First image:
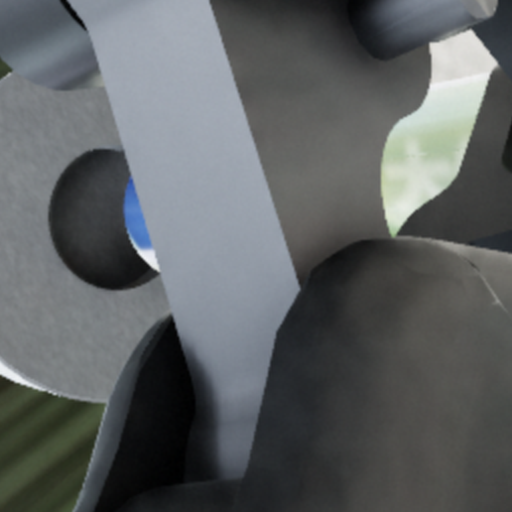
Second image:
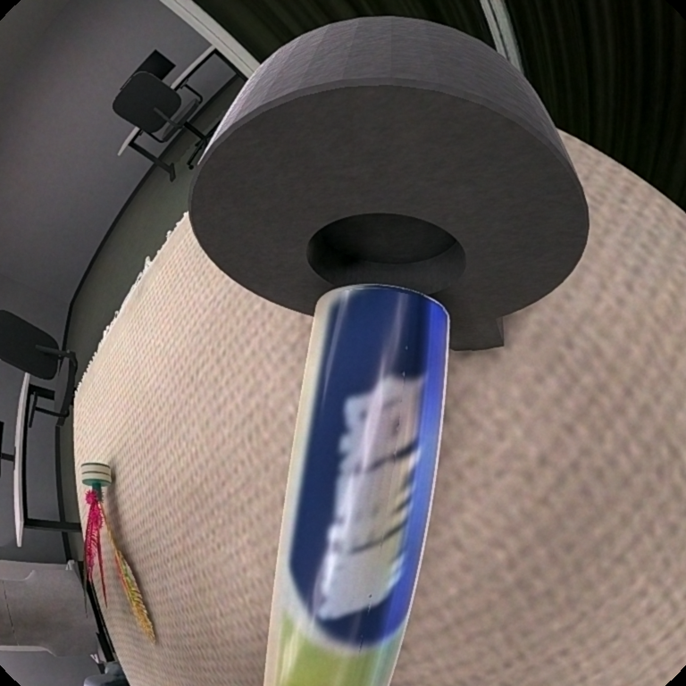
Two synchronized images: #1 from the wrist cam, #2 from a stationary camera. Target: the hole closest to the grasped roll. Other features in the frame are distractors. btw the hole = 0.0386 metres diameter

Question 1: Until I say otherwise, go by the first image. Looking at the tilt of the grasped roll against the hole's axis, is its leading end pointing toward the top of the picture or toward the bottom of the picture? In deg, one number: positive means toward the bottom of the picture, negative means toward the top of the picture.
-2

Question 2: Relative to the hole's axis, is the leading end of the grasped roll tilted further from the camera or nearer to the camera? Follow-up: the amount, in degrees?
nearer, 1 deg

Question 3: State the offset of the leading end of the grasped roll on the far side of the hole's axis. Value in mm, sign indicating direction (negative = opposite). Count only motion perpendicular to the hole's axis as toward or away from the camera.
18.0

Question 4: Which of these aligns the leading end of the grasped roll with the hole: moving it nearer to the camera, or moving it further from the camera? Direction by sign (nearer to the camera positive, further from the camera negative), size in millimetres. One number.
18.0
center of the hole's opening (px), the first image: (118, 216)
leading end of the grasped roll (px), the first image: (187, 208)
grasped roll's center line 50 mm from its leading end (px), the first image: (277, 201)
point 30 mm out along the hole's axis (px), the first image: (161, 209)
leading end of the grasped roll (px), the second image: (383, 311)
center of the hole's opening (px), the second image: (385, 264)
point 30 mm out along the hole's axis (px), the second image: (376, 388)
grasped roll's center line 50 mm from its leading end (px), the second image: (360, 491)
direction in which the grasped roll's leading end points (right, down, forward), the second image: [0.14, -0.95, 0.26]
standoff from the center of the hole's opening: 5.0 mm
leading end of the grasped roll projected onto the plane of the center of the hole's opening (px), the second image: (384, 295)
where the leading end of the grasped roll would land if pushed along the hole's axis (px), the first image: (179, 209)
